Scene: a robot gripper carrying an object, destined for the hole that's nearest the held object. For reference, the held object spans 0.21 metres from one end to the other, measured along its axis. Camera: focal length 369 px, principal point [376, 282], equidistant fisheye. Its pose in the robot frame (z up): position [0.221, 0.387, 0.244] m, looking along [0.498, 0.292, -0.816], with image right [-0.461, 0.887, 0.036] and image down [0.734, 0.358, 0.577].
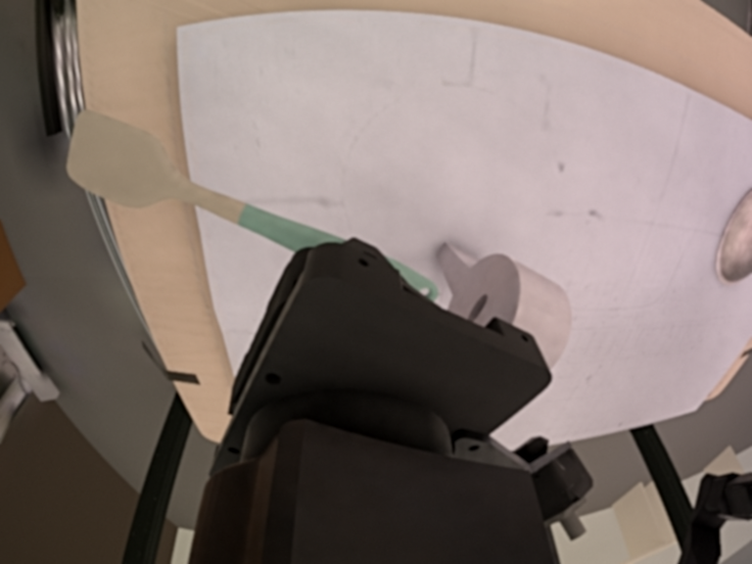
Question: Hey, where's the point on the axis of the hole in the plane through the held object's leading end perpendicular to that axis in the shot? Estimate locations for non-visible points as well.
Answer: [435, 290]

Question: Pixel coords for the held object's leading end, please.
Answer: [436, 297]

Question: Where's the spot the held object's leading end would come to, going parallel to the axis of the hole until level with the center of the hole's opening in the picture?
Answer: [479, 315]

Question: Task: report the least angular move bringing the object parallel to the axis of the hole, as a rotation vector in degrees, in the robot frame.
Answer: [-1, 0, 1]

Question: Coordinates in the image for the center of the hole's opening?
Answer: [477, 308]

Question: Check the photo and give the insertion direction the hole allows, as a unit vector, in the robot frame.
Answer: [0.00, 1.00, 0.00]

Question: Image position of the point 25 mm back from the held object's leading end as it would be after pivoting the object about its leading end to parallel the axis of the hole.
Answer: [395, 280]

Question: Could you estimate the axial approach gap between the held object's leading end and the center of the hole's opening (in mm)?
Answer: 29.3

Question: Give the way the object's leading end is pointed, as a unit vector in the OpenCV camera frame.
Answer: [0.88, 0.37, 0.29]

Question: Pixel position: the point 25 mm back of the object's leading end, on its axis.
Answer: [395, 279]

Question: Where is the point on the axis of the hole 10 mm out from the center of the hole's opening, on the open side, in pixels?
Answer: [463, 302]

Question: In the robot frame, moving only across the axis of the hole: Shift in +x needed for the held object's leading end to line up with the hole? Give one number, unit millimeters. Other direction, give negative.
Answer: -0.3

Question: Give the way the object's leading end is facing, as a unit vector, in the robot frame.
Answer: [0.01, 1.00, 0.01]

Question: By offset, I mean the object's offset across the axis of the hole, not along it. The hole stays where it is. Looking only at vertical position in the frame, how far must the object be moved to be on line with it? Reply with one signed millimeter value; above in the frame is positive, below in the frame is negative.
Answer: +3.0 mm

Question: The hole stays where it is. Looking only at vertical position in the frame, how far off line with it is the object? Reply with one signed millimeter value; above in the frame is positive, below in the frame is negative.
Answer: -3.0 mm

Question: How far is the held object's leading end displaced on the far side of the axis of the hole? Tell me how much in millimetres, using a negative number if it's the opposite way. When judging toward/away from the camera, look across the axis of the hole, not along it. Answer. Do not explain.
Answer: -4.6

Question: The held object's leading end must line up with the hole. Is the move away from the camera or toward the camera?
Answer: away
